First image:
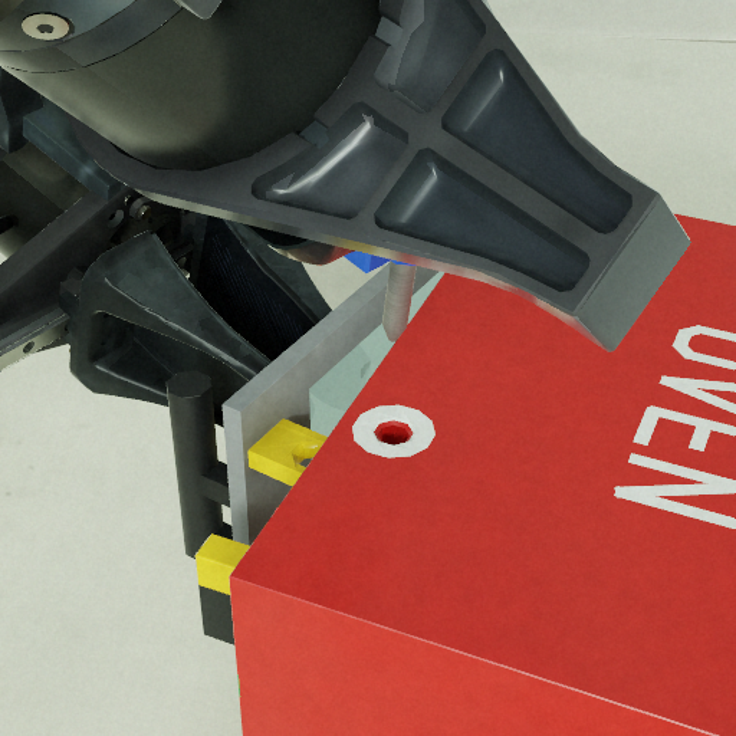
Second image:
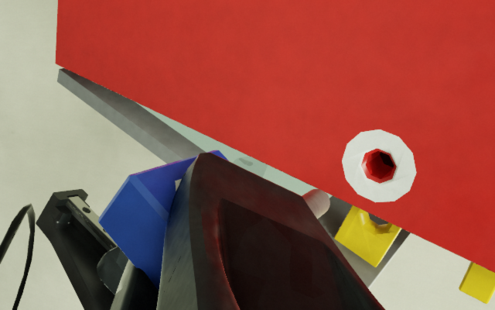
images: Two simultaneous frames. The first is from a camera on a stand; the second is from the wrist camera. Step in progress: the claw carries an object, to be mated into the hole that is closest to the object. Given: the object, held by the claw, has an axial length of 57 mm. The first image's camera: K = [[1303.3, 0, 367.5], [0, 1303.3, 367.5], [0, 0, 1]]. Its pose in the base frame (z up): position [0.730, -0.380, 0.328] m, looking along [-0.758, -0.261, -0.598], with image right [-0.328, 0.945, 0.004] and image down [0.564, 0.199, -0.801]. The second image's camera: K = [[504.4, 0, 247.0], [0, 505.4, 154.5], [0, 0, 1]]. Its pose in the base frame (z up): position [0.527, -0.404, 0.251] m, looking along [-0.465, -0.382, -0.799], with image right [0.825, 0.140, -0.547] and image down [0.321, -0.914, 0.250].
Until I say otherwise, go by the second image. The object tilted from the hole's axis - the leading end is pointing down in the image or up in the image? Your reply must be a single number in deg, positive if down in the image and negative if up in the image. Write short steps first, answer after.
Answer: Leading end at (324, 196)
10 mm back along its center line: (309, 207)
If it were straight, that would be at (305, 211)
The difference has a component of 4.6 px up in the image
At about 4.21 px/mm, that's 4.6 / 4.21 = 1.1 mm
Its back end leans asin(1.1 / 10) = 6° that way, so its leading end points down in the image
Answer: 6
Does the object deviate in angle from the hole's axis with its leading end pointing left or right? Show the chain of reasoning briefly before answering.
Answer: Leading end at (324, 196)
10 mm back along its center line: (309, 207)
If it were straight, that would be at (305, 211)
The difference has a component of 4.2 px right
At about 4.21 px/mm, that's 4.2 / 4.21 = 1.0 mm
Its back end leans asin(1.0 / 10) = 6° that way, so its leading end points left
Answer: Left
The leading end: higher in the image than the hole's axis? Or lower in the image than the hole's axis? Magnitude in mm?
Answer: Lower, 1.3 mm
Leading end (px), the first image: (392, 339)
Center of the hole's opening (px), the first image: (393, 430)
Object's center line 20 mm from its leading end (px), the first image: (402, 274)
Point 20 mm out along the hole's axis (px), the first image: (394, 365)
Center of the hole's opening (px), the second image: (377, 166)
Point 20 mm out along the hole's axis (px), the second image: (349, 189)
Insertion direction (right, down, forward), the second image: [0.55, -0.25, 0.80]
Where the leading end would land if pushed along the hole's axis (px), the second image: (362, 168)
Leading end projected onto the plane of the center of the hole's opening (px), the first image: (391, 419)
